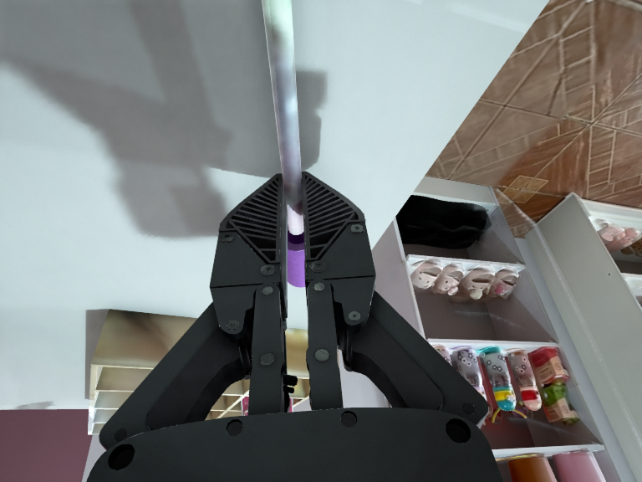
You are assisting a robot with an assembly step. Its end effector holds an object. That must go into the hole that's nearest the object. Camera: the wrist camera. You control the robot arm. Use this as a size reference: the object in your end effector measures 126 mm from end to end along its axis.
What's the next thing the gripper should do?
Shift the object 2.6 mm towards the camera. Then push it straight in.
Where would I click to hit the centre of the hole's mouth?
[297, 235]
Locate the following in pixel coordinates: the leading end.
[296, 230]
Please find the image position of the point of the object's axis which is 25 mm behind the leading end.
[294, 201]
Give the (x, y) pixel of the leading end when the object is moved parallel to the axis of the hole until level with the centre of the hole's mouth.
[296, 231]
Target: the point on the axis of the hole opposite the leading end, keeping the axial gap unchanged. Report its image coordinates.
[297, 234]
